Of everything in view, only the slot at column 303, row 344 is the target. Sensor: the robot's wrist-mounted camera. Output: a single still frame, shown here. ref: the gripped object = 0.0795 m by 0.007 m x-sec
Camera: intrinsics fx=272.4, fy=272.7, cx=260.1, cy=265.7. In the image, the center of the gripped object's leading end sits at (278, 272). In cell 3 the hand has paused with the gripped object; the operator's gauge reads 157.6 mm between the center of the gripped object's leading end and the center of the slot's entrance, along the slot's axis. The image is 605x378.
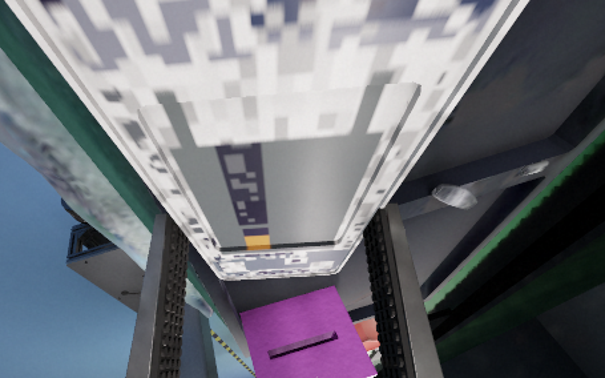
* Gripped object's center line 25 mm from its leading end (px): (277, 260)
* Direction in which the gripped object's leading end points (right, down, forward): [0.07, 0.31, 0.95]
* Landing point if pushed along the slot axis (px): (281, 341)
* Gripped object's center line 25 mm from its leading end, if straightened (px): (277, 251)
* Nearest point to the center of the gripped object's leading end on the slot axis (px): (316, 276)
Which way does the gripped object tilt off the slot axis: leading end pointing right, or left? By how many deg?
2° left
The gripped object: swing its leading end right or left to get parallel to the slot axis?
Right
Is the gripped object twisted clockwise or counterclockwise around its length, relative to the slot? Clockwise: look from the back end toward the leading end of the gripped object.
Clockwise
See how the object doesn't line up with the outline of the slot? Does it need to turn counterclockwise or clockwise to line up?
counterclockwise
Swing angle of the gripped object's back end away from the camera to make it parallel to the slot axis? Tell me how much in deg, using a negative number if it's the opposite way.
14
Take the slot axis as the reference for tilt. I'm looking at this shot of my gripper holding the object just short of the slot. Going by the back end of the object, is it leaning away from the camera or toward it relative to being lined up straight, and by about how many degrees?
Toward the camera, 14°
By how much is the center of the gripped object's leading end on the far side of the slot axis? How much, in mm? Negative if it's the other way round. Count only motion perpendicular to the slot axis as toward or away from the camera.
1
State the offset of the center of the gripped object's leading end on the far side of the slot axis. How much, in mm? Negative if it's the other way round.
1
